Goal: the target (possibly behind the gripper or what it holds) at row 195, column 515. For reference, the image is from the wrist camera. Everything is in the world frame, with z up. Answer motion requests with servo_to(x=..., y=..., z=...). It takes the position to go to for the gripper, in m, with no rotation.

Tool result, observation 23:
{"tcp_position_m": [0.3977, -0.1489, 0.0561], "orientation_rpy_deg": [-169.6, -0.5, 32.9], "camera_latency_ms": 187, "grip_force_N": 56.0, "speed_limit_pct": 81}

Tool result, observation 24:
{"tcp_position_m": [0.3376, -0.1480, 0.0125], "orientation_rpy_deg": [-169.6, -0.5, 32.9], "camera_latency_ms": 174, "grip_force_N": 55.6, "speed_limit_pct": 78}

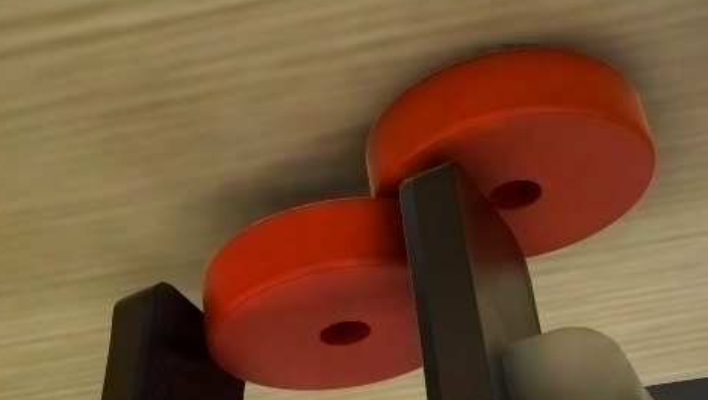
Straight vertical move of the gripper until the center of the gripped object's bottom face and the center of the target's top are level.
servo_to(x=0.3376, y=-0.1480, z=0.0111)
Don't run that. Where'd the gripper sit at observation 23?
[0.3977, -0.1489, 0.0561]
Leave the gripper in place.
servo_to(x=0.3376, y=-0.1480, z=0.0125)
